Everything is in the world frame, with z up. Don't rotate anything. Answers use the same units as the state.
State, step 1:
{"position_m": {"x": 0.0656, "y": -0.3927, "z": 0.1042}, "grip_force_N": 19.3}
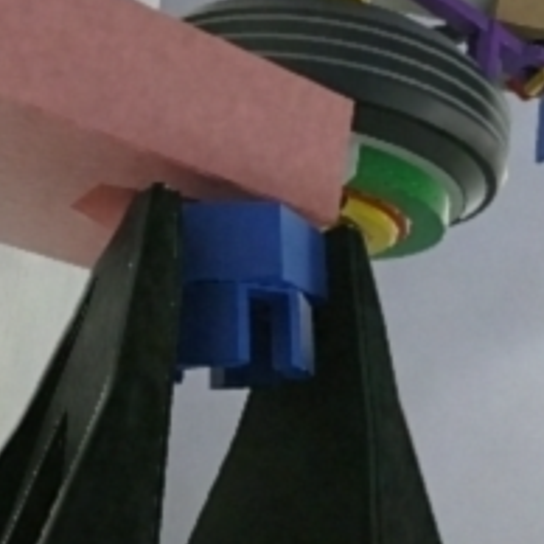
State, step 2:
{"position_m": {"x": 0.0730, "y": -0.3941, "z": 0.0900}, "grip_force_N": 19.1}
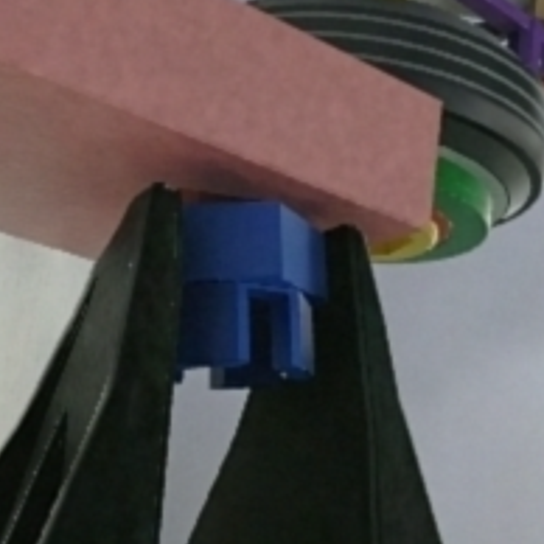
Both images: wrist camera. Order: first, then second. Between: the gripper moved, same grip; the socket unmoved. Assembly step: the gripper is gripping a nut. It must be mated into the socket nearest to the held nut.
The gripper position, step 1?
{"x": 0.0656, "y": -0.3927, "z": 0.1042}
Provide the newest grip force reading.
19.1 N
